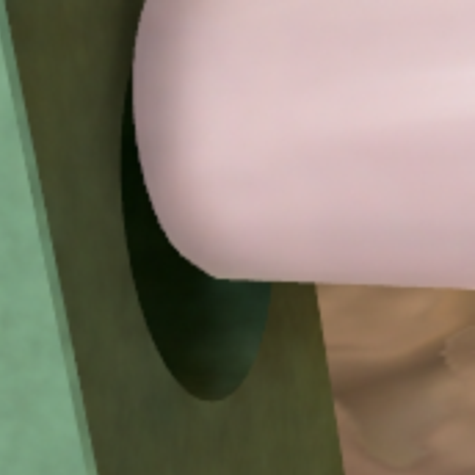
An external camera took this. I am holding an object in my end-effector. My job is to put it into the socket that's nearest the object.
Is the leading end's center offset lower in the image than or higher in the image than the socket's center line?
Higher

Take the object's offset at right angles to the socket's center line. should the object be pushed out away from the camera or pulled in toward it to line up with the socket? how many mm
pushed out away from the camera, 1.2 mm

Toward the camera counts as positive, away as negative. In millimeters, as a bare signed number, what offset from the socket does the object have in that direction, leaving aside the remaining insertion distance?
1.2
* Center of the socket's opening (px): (204, 202)
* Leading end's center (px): (195, 116)
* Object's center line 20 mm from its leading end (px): (417, 85)

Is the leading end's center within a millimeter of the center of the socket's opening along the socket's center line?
Yes
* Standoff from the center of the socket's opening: 0.3 mm
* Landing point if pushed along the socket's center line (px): (191, 117)
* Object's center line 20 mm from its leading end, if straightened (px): (417, 83)
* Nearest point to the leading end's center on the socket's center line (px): (208, 201)
